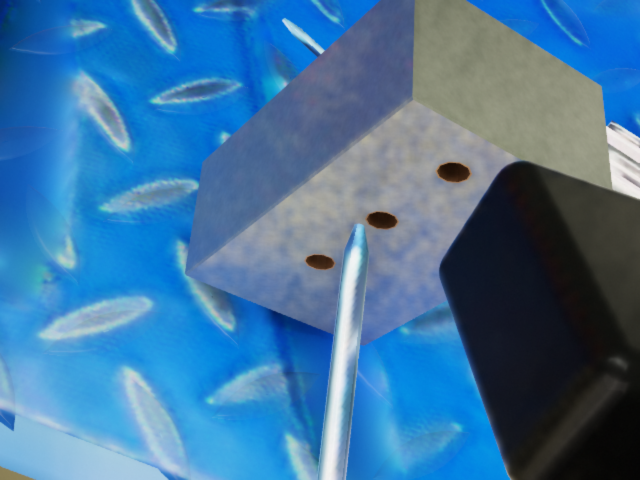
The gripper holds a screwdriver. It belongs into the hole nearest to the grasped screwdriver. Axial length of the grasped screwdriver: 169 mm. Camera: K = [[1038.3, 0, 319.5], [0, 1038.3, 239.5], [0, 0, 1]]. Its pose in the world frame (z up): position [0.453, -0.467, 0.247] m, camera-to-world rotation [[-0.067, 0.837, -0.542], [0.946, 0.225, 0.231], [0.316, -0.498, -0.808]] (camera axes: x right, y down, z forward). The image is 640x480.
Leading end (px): [359, 225]
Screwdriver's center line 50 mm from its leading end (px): [336, 447]
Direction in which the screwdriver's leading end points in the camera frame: [0.11, -0.92, 0.38]
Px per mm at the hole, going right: 4.4
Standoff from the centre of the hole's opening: 0.49 cm
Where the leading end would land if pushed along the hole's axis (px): [360, 207]
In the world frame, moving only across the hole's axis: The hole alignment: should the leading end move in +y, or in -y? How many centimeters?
+y, 0.64 cm
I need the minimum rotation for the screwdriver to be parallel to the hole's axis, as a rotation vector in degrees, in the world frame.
[0, -10, -1]
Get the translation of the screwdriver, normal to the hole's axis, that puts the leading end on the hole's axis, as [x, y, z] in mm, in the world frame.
[0.0, 6.4, -2.9]
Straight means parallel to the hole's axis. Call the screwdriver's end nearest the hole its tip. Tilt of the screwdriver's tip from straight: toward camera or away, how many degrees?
Toward, 10°
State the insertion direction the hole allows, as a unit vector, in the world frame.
[-1.00, 0.00, 0.00]
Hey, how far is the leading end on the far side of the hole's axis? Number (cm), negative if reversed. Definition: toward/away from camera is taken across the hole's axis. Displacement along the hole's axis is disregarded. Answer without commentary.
-0.48
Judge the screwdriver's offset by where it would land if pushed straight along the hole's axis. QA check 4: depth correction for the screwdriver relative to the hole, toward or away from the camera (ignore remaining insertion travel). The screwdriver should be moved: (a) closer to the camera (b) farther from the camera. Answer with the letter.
b
